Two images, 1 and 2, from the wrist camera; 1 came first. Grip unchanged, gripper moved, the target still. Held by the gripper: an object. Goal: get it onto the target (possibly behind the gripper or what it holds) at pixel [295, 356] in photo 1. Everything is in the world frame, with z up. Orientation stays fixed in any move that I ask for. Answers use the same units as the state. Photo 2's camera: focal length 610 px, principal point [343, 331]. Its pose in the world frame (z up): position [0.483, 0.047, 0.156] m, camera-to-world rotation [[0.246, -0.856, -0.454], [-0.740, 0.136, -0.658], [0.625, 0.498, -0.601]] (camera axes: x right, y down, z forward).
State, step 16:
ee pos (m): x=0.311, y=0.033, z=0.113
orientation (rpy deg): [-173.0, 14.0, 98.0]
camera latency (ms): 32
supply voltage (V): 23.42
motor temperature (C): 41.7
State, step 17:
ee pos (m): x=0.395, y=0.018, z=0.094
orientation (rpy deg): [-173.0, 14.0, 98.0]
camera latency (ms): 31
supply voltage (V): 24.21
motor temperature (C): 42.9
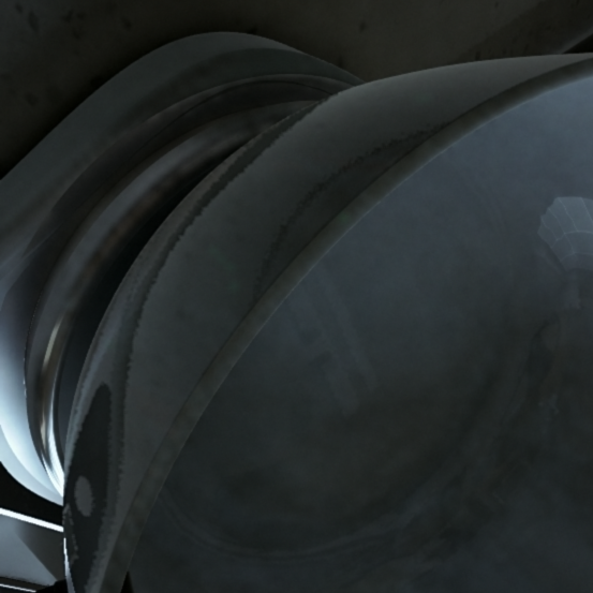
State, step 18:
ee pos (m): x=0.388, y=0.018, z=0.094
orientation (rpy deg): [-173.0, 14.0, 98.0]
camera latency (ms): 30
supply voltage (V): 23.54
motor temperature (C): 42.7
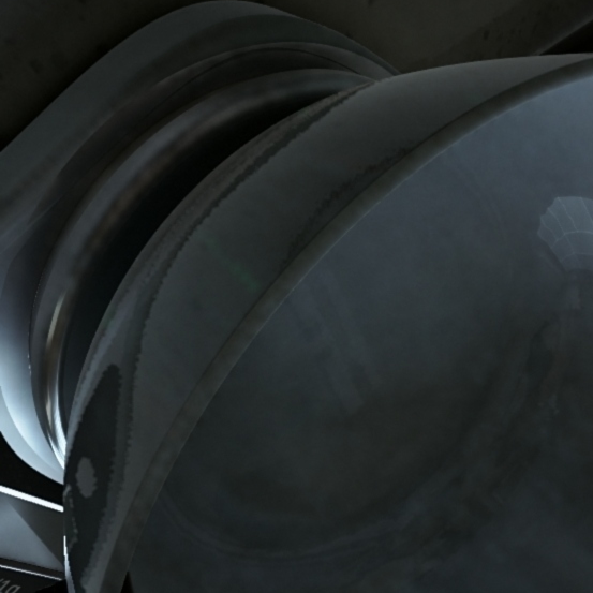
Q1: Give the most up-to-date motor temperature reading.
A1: 42.7 C
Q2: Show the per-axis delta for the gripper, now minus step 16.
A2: x=0.077, y=-0.015, z=-0.019
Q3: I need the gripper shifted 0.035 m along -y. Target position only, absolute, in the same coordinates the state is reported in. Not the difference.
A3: x=0.388, y=-0.017, z=0.094
